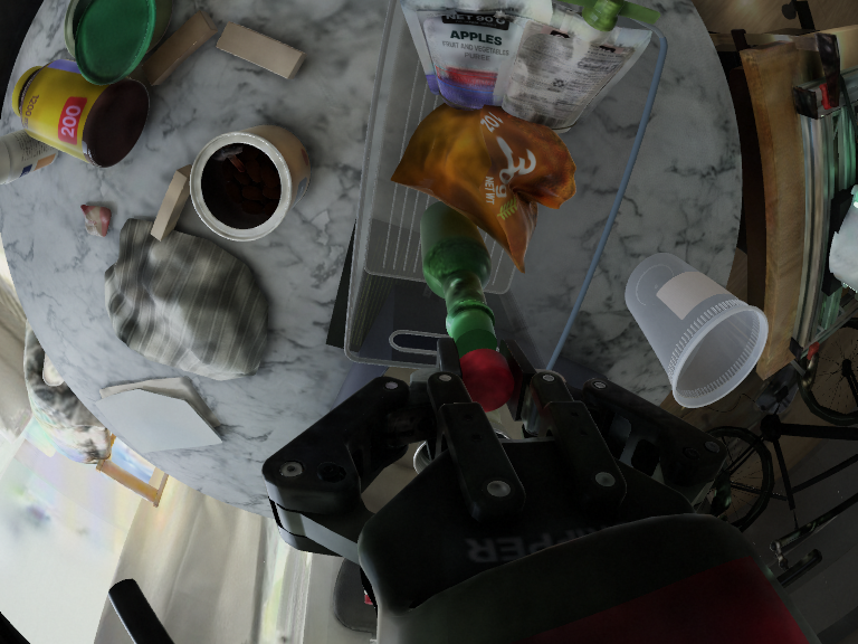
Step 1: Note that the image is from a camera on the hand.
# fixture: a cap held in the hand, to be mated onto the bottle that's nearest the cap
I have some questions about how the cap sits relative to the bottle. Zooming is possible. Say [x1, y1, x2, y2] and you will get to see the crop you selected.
[400, 280, 520, 400]
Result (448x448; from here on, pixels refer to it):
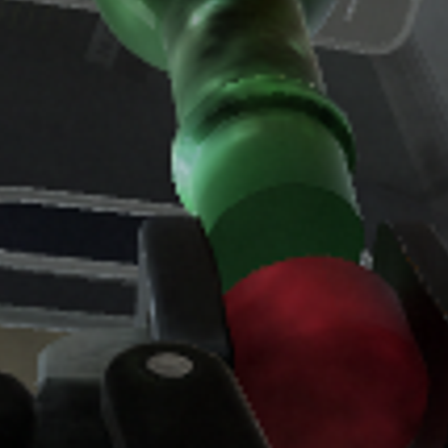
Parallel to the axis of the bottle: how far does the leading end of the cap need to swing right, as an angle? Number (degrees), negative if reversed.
3
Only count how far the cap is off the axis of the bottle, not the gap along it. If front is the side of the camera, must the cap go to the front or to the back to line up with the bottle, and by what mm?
To the back, 5 mm.
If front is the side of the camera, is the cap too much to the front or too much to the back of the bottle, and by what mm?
Too much to the front, 5 mm.
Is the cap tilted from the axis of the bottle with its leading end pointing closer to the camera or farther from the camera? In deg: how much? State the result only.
Farther, 6 deg
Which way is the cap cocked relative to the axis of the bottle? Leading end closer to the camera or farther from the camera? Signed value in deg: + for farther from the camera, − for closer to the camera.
6
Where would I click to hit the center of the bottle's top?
(285, 249)
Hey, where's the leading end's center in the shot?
(302, 342)
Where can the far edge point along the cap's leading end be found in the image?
(320, 420)
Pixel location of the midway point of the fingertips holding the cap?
(279, 288)
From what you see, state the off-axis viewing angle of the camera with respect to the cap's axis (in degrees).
37 deg
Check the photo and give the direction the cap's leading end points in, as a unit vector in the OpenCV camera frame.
[-0.06, -0.46, 0.88]
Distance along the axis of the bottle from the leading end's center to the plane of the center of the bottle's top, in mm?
23 mm
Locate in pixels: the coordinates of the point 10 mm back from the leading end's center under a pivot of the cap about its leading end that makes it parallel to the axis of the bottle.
(315, 403)
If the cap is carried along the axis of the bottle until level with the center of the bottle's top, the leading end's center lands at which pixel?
(275, 222)
